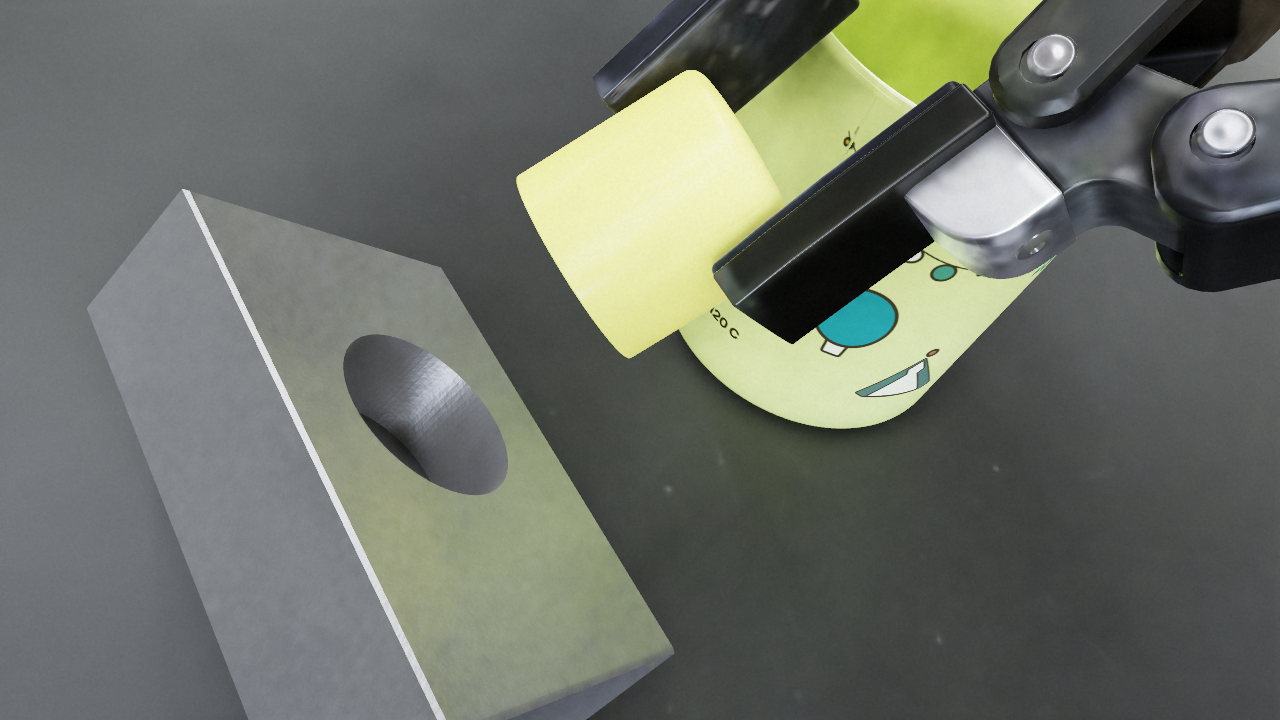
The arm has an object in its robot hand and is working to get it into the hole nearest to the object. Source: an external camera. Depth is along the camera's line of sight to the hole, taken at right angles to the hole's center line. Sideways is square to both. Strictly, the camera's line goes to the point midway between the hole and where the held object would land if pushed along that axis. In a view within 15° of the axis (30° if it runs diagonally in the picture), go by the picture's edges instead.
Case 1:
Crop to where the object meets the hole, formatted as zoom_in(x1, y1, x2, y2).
zoom_in(110, 0, 700, 590)
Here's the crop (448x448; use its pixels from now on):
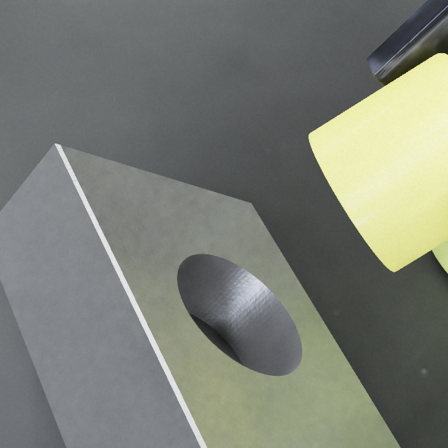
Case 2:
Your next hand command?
Tilt the object's rear end 12° toward the top of the picture and 9° nearer to the camera, pivoting on its leading end. Move the object 1.7 mm further from the camera. Then slide it straight in.
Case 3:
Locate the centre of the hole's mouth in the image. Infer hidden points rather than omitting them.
[243, 312]
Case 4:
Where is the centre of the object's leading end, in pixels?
[353, 203]
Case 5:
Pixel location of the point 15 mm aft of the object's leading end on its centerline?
[420, 162]
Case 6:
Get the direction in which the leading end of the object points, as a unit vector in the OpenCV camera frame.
[-0.85, 0.51, 0.11]
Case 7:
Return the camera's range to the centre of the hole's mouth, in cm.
14.6 cm
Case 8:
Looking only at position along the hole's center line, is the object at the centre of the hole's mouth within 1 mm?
No
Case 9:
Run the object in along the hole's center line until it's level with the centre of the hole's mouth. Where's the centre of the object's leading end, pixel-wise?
[239, 314]
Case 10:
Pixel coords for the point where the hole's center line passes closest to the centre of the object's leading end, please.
[356, 203]
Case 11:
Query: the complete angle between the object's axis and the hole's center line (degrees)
15
